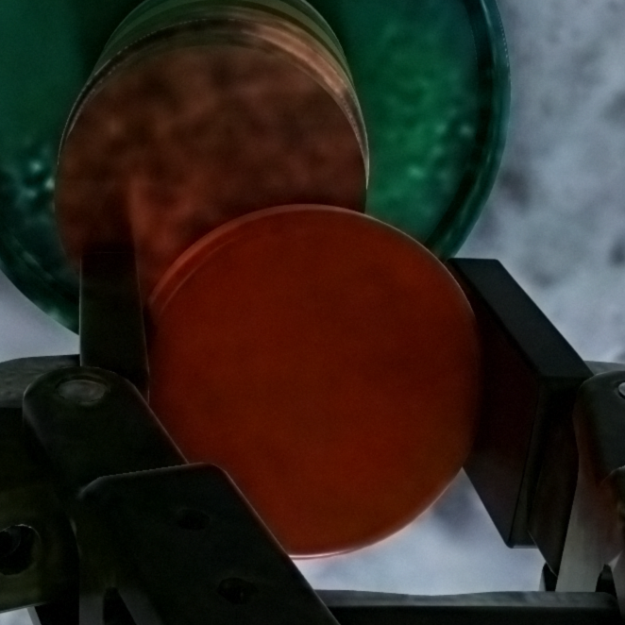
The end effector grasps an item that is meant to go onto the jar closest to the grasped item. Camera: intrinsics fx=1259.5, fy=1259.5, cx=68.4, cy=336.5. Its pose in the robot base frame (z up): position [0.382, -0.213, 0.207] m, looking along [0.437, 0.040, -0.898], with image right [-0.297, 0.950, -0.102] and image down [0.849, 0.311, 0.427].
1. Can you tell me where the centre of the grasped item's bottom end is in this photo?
[296, 374]

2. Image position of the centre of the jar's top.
[207, 201]

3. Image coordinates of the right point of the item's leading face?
[468, 357]

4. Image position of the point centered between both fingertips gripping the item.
[280, 318]

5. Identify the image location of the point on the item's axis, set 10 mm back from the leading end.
[310, 392]

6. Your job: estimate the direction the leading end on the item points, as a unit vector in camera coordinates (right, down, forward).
[0.01, -0.19, 0.98]

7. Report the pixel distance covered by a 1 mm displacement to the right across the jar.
7.9

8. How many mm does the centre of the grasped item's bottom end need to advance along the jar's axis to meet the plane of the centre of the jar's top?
9 mm

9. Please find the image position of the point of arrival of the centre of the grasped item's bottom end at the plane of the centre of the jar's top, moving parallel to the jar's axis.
[292, 344]

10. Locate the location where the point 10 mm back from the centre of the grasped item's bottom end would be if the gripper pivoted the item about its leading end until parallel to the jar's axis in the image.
[301, 412]

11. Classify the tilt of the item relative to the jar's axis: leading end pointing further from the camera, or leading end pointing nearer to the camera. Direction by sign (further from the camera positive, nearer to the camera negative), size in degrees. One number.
13.8

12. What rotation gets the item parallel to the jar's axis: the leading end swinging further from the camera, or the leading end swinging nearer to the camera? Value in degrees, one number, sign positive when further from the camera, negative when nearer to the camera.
-13.8

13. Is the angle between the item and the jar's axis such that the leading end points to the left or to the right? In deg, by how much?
left, 7.1 deg

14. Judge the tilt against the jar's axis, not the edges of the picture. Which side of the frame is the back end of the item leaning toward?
Right

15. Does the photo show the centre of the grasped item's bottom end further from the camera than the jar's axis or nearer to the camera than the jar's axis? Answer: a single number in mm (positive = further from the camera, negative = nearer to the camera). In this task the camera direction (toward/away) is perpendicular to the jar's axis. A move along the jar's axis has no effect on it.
21

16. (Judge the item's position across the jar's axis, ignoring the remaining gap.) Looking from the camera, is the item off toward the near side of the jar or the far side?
Far side

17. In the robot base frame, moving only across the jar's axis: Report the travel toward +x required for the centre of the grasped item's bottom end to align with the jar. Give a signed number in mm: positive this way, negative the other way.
-15

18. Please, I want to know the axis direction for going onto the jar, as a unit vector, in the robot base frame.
[0.00, 0.00, -1.00]

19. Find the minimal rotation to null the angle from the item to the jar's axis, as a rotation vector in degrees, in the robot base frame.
[1, 15, 0]

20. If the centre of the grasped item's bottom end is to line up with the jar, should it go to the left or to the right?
left

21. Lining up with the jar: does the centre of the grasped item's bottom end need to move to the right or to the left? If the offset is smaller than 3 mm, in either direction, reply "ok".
left
